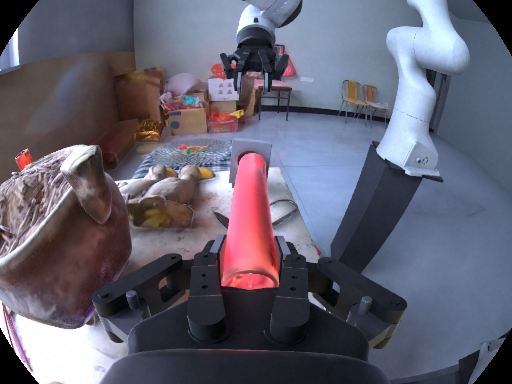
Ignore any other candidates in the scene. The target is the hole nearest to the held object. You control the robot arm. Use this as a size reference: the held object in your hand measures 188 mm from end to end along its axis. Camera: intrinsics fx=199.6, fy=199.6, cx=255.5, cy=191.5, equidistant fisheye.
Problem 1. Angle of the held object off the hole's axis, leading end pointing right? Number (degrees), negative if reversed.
0
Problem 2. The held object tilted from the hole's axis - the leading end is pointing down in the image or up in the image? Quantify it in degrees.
11° up
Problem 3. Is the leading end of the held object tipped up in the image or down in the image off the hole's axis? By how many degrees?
11° up
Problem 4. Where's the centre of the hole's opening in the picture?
[249, 163]
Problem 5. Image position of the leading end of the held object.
[252, 165]
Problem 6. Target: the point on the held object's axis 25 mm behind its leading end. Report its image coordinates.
[252, 172]
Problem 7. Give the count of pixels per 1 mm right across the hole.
0.7
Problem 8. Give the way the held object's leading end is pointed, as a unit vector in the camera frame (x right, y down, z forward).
[-0.01, -0.51, 0.86]
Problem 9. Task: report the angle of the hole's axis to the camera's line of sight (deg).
12
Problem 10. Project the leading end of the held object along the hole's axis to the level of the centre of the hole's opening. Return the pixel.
[252, 163]
